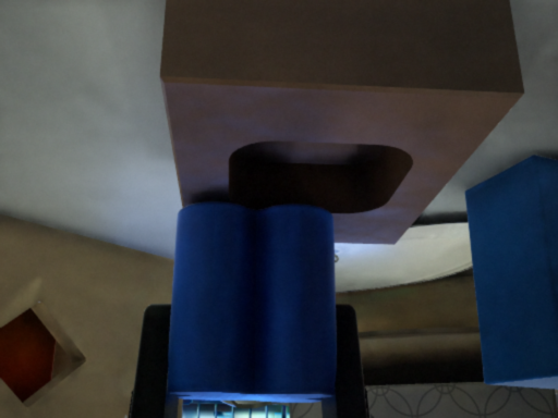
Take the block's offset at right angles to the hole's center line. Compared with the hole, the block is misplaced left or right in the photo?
Left
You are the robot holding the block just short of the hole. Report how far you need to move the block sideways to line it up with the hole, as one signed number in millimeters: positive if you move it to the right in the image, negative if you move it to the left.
+14 mm
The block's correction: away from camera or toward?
Toward the camera.
